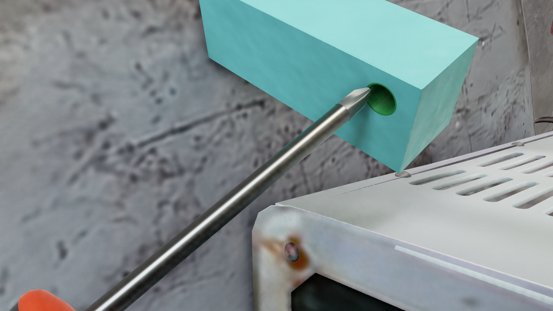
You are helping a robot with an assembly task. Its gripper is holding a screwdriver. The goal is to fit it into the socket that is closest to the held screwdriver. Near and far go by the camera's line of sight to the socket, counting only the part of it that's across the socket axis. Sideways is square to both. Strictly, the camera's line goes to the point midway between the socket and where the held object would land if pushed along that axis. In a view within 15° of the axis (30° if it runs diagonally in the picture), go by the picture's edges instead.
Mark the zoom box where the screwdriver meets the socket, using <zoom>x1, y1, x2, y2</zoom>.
<zoom>310, 50, 410, 150</zoom>
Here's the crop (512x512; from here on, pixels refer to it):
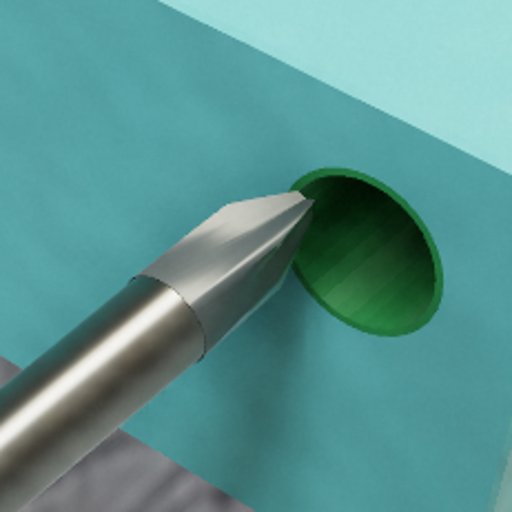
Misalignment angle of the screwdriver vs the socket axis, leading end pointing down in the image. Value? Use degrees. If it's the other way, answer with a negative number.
0
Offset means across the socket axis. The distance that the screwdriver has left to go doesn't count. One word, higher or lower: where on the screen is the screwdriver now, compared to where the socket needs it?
higher
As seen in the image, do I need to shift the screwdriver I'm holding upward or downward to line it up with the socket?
downward
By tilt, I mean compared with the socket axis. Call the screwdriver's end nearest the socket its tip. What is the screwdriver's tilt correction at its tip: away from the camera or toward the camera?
The tip needs 8° away from the camera.
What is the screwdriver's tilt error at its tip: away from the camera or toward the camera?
The tip is off by 8° toward the camera.
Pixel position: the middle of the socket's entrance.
[359, 253]
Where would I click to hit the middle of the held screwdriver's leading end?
[305, 203]
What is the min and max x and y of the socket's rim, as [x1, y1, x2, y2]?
[288, 175, 435, 329]
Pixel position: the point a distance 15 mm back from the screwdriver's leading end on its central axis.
[128, 350]
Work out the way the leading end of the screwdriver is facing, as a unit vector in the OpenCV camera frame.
[0.73, -0.59, 0.35]
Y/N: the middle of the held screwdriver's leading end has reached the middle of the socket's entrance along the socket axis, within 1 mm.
yes
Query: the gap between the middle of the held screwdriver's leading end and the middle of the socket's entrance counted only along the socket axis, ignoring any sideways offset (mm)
0.6 mm
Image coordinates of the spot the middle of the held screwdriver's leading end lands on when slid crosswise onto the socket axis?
[353, 259]
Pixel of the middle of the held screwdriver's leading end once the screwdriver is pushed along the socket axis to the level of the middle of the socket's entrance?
[312, 198]
